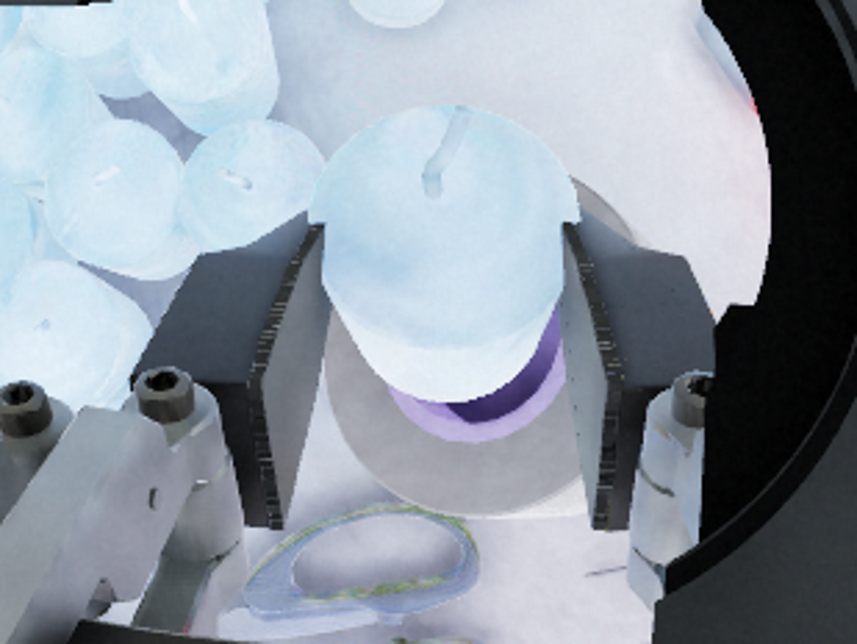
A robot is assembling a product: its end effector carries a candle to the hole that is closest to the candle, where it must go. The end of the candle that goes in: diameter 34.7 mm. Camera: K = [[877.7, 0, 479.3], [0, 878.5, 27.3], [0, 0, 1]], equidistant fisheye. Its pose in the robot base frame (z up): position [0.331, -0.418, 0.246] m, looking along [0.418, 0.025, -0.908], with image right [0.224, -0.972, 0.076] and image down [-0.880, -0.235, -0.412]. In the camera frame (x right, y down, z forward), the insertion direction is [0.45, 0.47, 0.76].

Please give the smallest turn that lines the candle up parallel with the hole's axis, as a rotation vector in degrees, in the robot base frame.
[-25, -11, 7]
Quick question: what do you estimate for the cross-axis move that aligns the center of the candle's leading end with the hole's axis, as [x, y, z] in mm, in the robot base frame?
[-0.8, 1.3, -0.8]
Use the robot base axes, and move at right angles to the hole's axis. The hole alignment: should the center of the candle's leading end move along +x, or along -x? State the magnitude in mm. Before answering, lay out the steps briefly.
Move toward the bottom of the picture ≈ 1.1 mm, along [-0.98, 0.17, -0.10]
Move to the far side ≈ 1.3 mm, along [0.19, 0.83, -0.52]
x: 1.1 × -0.98 + 1.3 × 0.19 = -0.8 mm
Answer: -x, 0.8 mm
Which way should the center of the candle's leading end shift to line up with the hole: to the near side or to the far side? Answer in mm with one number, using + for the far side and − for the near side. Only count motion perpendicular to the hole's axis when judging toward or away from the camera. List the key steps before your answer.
Leading end at (447, 315), hole at (474, 333)
Gap along the axis ≈ 13.6 mm
Pushed straight in, it lands at (481, 330)
Its miss has a component of 6.0 px to the near side
Scale that way ≈ 4.55 px/mm
Offset = 6.0 / 4.55 = 1.3 mm
Answer: 1.3
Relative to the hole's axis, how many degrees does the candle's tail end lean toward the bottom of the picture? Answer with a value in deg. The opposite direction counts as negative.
-18
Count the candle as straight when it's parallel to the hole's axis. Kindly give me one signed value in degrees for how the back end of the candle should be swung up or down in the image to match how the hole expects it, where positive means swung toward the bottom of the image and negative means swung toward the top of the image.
+18°
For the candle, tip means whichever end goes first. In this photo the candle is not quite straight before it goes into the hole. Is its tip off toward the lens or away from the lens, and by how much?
Away from the lens, 23°
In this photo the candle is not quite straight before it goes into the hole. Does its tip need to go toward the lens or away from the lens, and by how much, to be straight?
Toward the lens, 23°
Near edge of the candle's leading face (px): (528, 360)
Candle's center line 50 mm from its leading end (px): (442, 183)
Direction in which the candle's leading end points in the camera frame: [-0.02, 0.62, 0.78]
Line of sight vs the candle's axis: 20°
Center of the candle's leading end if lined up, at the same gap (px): (439, 318)
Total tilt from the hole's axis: 28°
